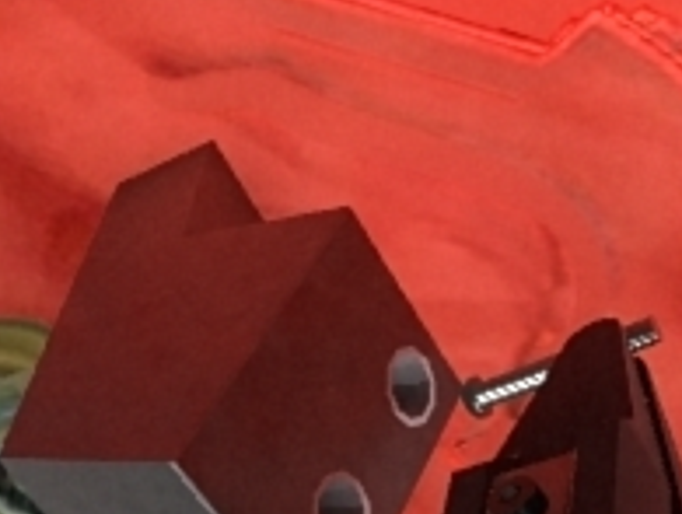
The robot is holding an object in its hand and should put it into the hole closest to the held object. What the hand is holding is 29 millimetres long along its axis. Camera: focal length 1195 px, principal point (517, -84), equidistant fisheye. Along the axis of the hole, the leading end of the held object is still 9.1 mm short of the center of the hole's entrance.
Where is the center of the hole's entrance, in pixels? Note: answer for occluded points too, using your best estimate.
(411, 386)
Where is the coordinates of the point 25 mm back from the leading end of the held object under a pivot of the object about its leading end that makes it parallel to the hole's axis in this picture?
(630, 382)
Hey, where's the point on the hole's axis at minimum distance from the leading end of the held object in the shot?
(464, 380)
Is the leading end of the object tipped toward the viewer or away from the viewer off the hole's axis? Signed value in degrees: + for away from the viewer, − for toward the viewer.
-10
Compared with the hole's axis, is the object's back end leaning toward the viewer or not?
No
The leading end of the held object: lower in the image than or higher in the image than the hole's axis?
Lower
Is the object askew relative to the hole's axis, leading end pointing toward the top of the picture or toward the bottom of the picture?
Down
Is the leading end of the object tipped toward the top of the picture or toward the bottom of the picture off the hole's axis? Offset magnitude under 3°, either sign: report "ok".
Down
